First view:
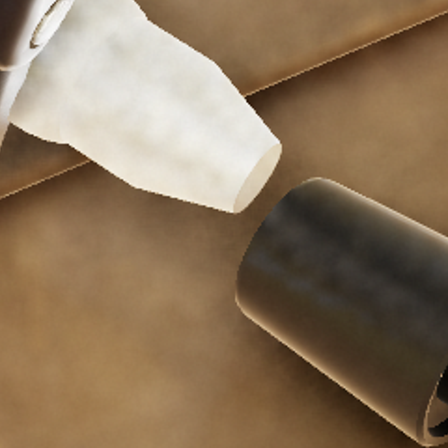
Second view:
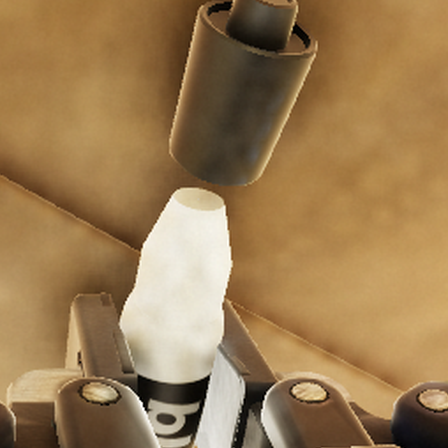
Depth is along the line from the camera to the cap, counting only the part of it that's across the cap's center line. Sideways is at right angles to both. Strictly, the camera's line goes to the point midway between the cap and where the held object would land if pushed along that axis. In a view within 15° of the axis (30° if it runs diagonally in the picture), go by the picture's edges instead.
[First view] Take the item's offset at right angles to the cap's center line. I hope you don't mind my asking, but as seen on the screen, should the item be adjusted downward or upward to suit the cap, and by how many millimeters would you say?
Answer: Downward, 4.2 mm
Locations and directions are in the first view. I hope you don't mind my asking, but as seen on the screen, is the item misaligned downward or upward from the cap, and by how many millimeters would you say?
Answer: Upward, 4.2 mm
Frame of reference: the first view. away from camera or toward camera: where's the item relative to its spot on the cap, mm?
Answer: toward camera, 2.9 mm
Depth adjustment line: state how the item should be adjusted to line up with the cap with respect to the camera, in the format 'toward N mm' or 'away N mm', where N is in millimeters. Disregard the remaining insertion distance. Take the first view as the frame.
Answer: away 2.9 mm
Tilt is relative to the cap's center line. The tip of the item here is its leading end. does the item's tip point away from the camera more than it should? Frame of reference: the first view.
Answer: yes
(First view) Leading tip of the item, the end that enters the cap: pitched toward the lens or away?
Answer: Away
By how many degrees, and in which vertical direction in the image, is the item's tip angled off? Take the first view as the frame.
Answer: 2° down
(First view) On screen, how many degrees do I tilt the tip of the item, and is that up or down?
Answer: 2°, up
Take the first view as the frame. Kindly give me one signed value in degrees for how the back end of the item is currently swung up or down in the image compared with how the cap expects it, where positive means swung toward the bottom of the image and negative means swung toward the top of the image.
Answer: -2°
